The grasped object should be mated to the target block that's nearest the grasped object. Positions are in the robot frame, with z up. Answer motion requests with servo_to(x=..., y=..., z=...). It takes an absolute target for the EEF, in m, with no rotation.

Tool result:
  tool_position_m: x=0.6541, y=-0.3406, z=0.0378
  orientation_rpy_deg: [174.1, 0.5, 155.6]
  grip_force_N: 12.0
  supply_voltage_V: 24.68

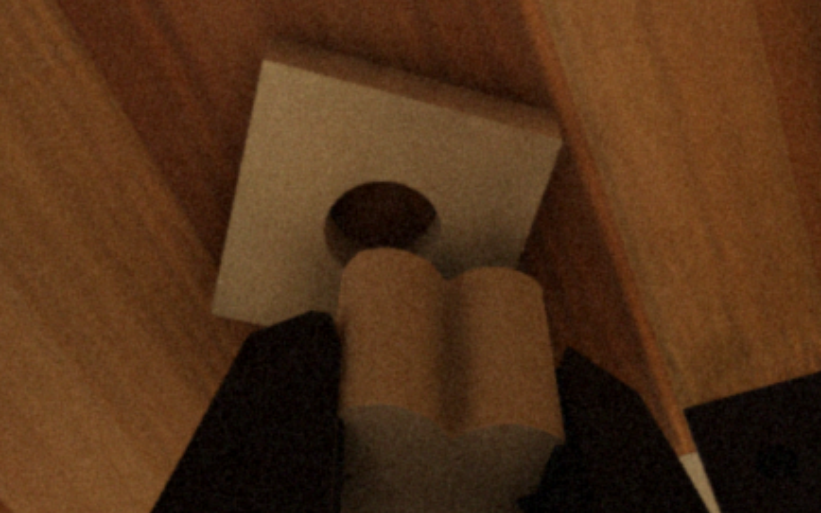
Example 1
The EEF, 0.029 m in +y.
servo_to(x=0.6541, y=-0.3116, z=0.0378)

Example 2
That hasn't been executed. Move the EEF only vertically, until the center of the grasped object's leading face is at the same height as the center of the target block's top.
servo_to(x=0.6541, y=-0.3406, z=0.0224)
